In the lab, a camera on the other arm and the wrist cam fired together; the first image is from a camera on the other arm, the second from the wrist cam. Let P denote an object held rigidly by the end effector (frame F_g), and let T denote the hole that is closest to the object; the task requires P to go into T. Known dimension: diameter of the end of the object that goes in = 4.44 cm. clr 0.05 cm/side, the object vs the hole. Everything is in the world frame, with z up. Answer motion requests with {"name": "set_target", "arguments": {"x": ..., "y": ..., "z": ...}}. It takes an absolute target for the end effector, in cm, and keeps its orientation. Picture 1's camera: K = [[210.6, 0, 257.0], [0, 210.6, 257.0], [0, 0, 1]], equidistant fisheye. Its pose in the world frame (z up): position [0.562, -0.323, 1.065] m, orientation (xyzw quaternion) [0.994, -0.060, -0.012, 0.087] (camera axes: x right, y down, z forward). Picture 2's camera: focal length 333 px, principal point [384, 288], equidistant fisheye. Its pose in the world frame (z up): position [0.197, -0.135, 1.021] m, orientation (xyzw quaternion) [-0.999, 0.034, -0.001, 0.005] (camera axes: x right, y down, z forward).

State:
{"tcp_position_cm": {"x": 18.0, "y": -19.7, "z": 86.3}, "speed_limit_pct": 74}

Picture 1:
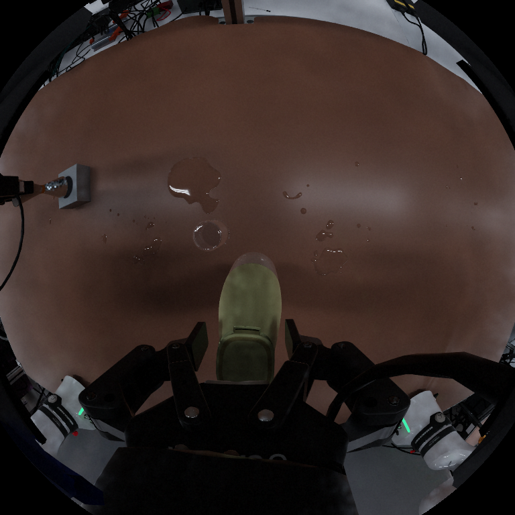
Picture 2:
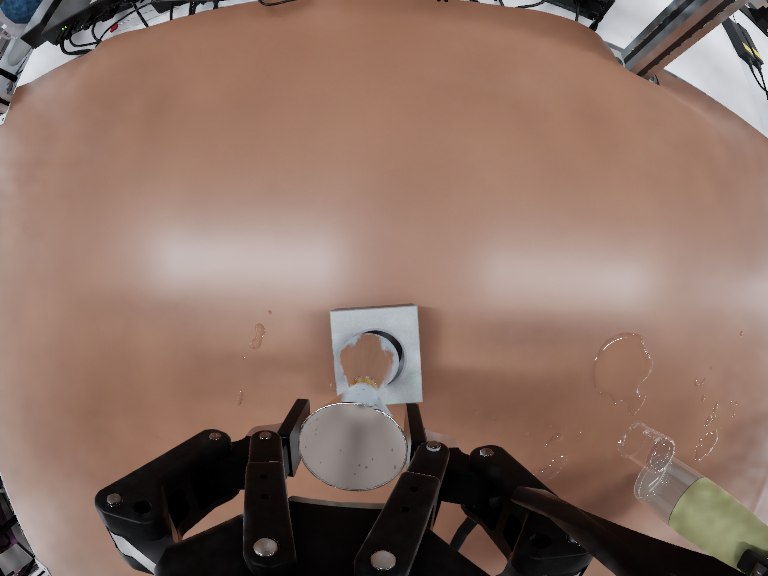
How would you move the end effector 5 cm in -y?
{"name": "set_target", "arguments": {"x": 18.0, "y": -24.7, "z": 86.3}}
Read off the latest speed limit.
74%
